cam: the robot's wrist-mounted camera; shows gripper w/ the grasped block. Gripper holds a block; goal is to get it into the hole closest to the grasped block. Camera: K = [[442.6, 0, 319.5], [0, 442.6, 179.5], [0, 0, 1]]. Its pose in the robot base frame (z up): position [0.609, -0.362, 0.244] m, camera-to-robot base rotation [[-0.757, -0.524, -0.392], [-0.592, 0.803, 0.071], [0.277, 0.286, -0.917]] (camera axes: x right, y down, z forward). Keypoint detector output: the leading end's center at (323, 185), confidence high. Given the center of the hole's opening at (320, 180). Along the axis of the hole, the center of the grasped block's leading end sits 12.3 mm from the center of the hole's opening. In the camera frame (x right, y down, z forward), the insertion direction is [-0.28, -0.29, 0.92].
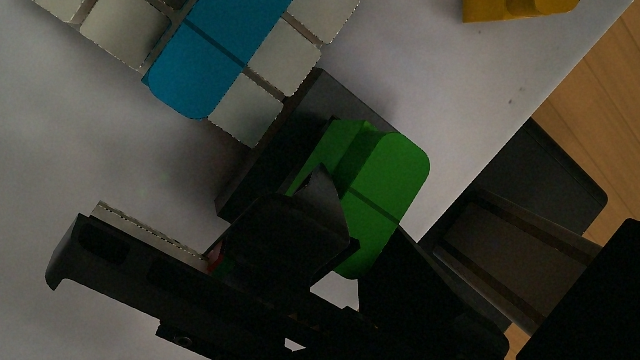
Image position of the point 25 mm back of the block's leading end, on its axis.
(342, 192)
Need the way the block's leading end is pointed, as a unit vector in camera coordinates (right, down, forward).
[-0.34, -0.13, 0.93]
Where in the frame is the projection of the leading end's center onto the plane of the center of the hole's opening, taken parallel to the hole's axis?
(316, 178)
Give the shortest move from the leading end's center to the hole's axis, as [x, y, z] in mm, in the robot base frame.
[-2.4, 0.0, 0.0]
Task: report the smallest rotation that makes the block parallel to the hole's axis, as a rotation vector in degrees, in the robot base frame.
[-9, -2, 0]
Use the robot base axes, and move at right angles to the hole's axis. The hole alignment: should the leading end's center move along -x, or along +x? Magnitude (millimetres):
-x, 2.4 mm
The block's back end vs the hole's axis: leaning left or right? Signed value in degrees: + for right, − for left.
4
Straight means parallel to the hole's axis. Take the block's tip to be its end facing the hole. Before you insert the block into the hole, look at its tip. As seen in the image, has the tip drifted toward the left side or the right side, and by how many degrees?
The left side, 4 degrees
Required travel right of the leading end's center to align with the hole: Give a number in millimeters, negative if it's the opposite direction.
1.9
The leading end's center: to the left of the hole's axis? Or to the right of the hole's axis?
Left
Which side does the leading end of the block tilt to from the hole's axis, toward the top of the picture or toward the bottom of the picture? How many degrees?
Down, 9°
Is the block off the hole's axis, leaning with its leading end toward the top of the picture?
No
